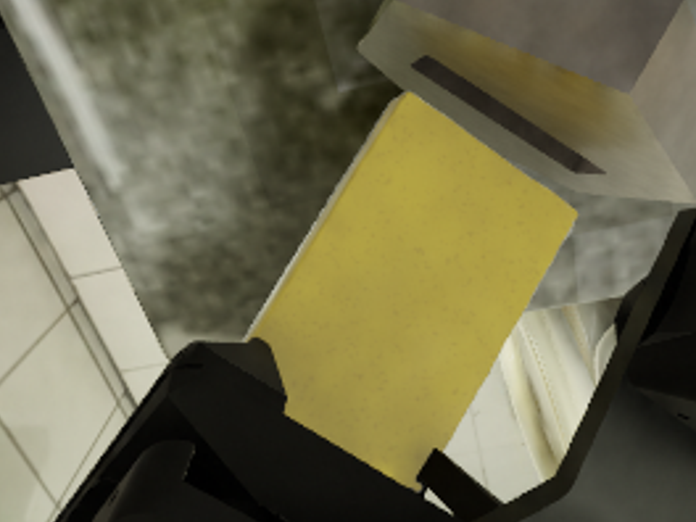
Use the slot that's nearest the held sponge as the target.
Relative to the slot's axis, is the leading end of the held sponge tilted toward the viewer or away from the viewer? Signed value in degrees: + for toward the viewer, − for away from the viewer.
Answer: -6.1
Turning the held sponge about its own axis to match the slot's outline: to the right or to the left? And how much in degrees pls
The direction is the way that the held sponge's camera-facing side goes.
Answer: 0.1° left
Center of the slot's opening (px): (507, 119)
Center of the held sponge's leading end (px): (486, 154)
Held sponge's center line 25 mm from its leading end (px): (447, 218)
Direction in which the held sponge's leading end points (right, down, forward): [0.52, -0.85, 0.09]
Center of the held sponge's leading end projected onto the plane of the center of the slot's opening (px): (506, 118)
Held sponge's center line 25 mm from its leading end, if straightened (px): (448, 220)
